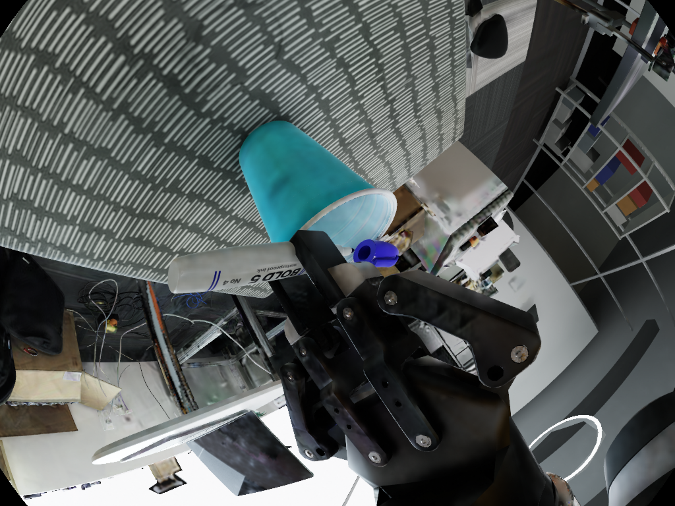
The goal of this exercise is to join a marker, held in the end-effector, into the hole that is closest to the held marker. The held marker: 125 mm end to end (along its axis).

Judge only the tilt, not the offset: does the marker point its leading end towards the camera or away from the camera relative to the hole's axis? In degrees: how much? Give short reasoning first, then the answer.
Leading end at [354, 250]
50 mm back along its center line: [308, 257]
If it were straight, that would be at [302, 248]
The difference has a component of 5.1 px towards the camera
At about 1.39 px/mm, that's 5.1 / 1.39 = 3.7 mm
Its back end leans asin(3.7 / 50) = 4° that way, so its leading end points away from the camera
Answer: Away, 4°

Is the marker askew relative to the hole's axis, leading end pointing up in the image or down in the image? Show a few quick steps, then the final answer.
Leading end at [354, 250]
50 mm back along its center line: [308, 257]
If it were straight, that would be at [302, 248]
The difference has a component of 8.5 px down in the image
At about 1.9 px/mm, that's 8.5 / 1.9 = 4.5 mm
Its back end leans asin(4.5 / 50) = 5° that way, so its leading end points up in the image
Answer: Up
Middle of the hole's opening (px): [364, 252]
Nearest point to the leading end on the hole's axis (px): [351, 252]
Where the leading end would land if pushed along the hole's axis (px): [366, 250]
